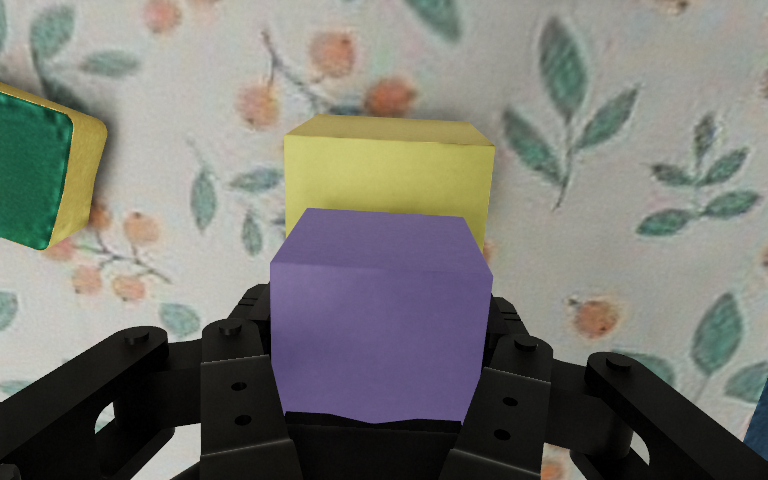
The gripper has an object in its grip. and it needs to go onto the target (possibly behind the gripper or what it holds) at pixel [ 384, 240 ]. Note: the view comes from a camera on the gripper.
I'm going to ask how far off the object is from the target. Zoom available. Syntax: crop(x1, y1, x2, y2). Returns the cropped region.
crop(140, 10, 580, 450)
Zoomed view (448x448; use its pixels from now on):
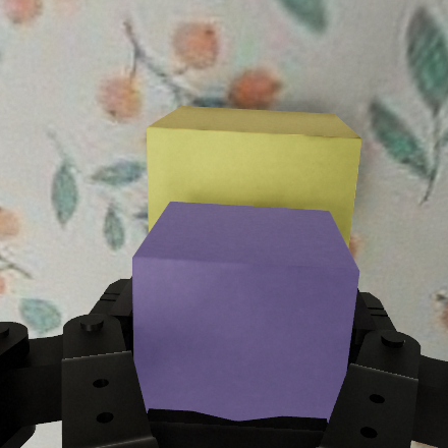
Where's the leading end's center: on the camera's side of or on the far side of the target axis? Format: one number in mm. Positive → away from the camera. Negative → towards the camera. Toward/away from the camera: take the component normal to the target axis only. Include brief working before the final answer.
Leading end at [245, 279], target at [248, 234]
Gap along the axis ≈ 14.2 mm
Pushed straight on, it lands at [246, 263]
Its miss has a component of 28.9 px away from the camera
Scale that way ≈ 2.67 px/mm
Offset = 28.9 / 2.67 = 10.8 mm
Answer: +10.8
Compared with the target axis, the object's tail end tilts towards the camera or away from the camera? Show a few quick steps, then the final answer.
If it were straight, the object would be seen about 25° from end-on
It's seen about 23° from end-on
Its tail end leans 25 - 23 = 2° towards the camera, so its leading end points away from the camera
Answer: towards
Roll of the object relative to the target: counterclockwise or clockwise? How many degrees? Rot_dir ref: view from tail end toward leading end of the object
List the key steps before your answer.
Across its leading end, its midline runs from [168, 275] to [321, 284]
Matched to the target, that would run from [168, 276] to [322, 283]
So it's rolled about 0°
Answer: 0°
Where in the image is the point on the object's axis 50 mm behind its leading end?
[240, 363]
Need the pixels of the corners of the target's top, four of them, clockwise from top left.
[145, 126], [363, 137], [339, 329], [149, 318]
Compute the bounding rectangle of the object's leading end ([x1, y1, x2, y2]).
[168, 200, 330, 352]
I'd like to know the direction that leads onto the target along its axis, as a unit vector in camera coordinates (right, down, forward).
[0.04, -0.33, 0.94]
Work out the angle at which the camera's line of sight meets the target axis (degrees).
20°
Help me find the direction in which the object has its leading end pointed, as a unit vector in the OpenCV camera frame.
[0.02, -0.31, 0.95]
